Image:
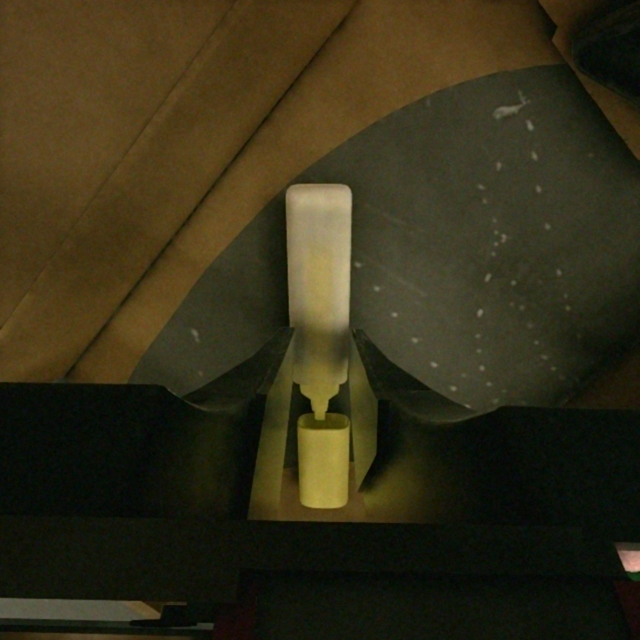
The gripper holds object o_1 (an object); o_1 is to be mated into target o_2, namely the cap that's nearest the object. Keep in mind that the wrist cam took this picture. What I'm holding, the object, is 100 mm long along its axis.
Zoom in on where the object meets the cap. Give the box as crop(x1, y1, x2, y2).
crop(280, 330, 400, 450)
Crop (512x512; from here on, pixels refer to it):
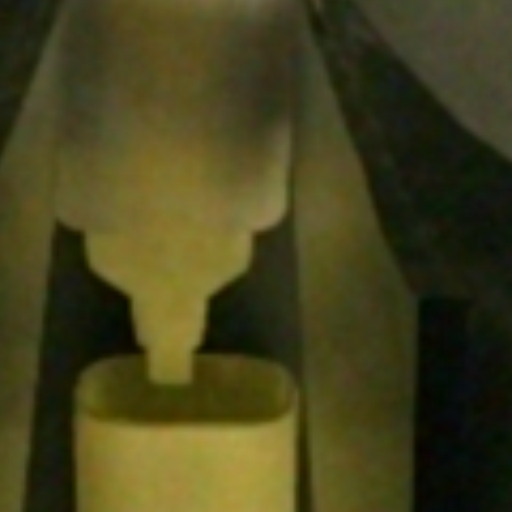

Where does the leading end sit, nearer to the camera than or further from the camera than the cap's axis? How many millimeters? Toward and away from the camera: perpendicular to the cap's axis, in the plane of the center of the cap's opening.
2 mm nearer

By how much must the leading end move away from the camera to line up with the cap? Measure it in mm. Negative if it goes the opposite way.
+2

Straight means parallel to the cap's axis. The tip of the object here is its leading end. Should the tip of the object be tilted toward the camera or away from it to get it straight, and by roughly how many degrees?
Toward the camera, 9°

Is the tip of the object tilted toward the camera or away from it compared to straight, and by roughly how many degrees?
Away from the camera, 9°

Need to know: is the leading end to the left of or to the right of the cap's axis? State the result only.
left

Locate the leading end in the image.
(169, 378)

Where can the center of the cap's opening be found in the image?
(185, 389)

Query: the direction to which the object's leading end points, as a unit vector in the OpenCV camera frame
[0.00, 0.92, 0.40]

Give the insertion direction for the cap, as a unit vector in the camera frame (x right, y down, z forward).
[0.01, 0.97, 0.25]

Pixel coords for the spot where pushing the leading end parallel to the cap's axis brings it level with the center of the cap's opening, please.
(169, 397)

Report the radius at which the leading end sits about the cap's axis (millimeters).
2
